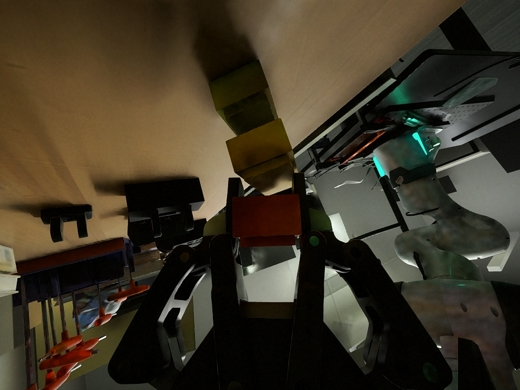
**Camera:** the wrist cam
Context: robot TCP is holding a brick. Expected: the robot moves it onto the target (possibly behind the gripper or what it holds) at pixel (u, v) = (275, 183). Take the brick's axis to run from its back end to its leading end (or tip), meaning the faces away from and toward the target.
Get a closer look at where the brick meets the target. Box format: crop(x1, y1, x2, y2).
crop(170, 110, 350, 290)
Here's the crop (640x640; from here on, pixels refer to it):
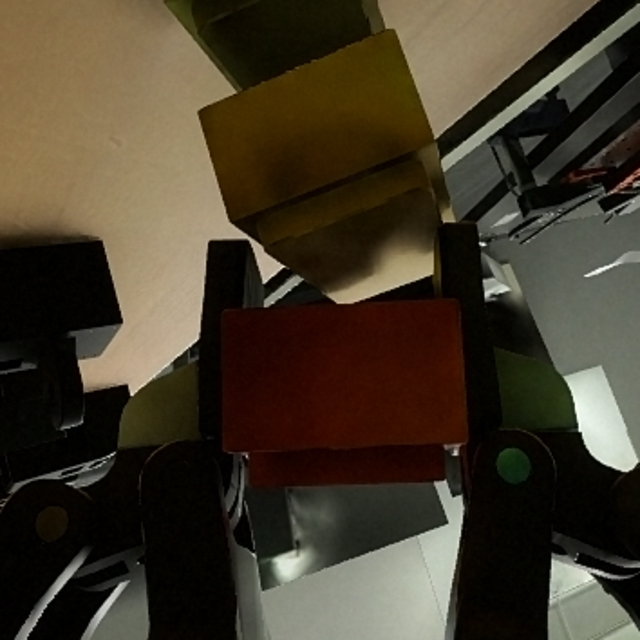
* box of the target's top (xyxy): [257, 183, 458, 307]
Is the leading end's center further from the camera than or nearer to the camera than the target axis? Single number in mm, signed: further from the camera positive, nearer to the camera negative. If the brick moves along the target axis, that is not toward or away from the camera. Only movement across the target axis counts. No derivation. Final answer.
-3
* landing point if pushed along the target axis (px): (323, 273)
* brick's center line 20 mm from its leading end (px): (351, 459)
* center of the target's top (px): (376, 259)
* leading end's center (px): (346, 342)
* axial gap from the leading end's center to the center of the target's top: 13 mm
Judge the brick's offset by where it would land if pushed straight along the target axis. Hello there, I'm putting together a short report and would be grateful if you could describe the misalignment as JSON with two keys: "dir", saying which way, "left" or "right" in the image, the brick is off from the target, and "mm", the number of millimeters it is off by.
{"dir": "left", "mm": 10}
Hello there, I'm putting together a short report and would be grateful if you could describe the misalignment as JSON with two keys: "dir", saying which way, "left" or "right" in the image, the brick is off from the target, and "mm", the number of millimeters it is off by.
{"dir": "left", "mm": 10}
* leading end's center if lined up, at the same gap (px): (399, 327)
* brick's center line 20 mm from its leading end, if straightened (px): (382, 454)
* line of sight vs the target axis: 75.6 degrees
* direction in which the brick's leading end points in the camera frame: [-0.03, -0.97, 0.22]
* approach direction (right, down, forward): [-0.30, -0.93, 0.22]
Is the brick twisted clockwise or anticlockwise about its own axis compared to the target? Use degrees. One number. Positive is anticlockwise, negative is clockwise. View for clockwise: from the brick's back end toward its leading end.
-10.6
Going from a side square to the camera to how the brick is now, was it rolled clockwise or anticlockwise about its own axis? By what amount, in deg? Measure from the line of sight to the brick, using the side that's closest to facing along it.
anticlockwise, 1.3 degrees
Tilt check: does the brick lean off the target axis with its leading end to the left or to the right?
right
